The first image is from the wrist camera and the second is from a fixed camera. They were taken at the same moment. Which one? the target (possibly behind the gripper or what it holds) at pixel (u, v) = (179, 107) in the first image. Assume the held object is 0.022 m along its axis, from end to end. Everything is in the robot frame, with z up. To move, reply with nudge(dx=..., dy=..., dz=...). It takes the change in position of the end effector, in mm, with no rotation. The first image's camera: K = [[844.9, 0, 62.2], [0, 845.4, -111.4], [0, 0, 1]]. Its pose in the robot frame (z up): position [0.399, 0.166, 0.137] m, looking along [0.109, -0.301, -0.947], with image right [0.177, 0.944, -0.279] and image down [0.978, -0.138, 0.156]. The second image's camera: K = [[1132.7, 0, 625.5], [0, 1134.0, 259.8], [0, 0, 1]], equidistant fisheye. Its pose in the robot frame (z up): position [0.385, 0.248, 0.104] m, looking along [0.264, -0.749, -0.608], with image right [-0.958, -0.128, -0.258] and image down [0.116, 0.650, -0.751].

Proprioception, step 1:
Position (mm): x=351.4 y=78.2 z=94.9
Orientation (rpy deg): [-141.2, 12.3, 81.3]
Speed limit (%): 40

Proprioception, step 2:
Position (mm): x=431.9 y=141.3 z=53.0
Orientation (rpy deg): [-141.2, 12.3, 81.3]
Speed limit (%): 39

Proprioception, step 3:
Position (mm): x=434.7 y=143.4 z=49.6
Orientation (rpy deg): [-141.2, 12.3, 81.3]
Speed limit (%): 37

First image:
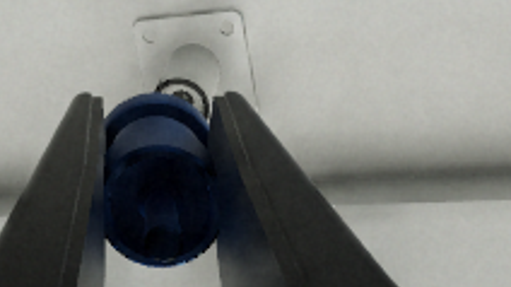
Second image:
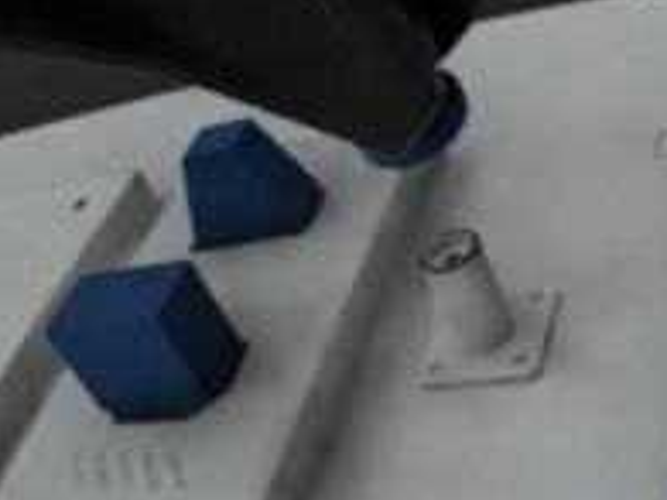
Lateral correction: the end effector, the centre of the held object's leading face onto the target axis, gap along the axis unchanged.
nudge(dx=2.8, dy=-0.3, dz=0.0)
